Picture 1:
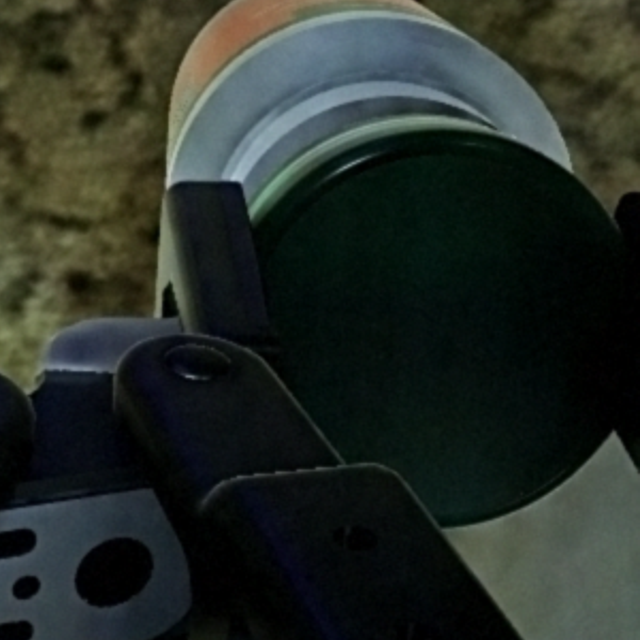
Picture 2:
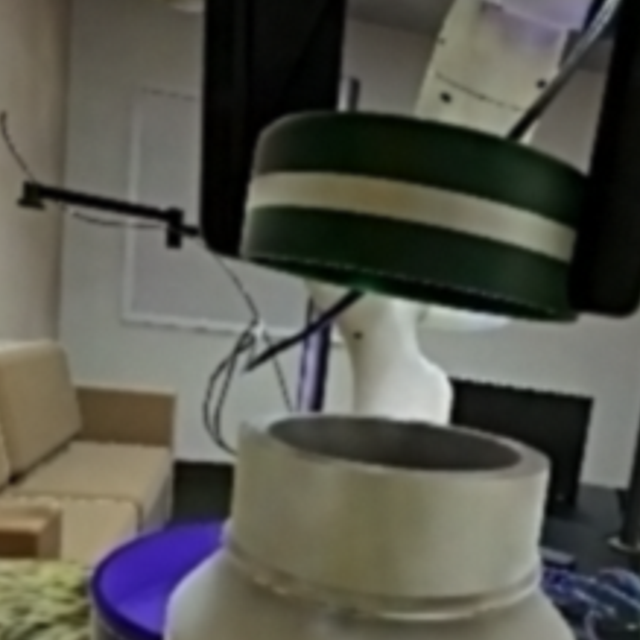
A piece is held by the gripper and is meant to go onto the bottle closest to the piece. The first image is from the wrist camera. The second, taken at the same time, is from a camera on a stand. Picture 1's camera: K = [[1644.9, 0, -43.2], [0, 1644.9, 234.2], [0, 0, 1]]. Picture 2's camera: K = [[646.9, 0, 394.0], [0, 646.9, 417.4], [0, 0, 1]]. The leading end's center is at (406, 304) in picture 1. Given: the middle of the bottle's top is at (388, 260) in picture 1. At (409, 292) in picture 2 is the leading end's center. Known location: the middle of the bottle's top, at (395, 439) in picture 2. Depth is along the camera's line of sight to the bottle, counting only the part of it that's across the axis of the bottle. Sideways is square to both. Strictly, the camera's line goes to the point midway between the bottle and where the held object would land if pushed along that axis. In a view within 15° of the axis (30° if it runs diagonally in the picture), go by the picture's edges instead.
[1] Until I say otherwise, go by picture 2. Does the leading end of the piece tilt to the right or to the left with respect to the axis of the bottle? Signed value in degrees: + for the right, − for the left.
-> -4.0

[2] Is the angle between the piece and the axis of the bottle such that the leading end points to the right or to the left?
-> left
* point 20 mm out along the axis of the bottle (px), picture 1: (413, 308)
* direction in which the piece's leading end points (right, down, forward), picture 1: [0.07, -0.19, 0.98]
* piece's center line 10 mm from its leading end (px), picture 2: (425, 206)
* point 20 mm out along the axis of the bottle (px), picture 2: (414, 274)
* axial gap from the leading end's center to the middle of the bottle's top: 17.8 mm
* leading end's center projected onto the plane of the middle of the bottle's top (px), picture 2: (391, 439)
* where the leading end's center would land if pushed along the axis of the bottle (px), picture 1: (385, 262)

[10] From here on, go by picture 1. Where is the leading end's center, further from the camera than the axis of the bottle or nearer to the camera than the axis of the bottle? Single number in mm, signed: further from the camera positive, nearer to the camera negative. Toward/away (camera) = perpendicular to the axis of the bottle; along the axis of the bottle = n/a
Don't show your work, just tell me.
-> 0.1
